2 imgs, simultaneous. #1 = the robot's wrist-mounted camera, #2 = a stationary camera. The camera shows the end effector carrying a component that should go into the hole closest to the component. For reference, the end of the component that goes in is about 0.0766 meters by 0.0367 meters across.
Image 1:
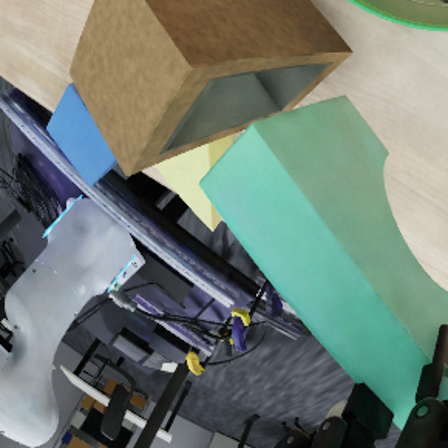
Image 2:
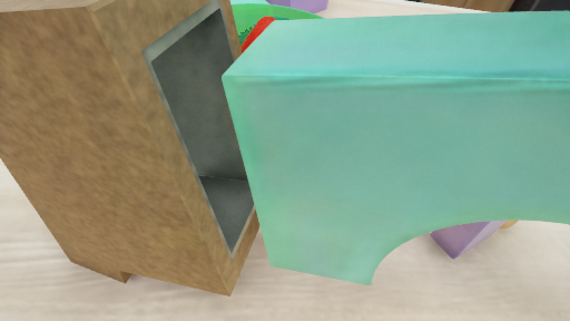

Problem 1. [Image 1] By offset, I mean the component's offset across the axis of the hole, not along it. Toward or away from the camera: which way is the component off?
Away from the camera
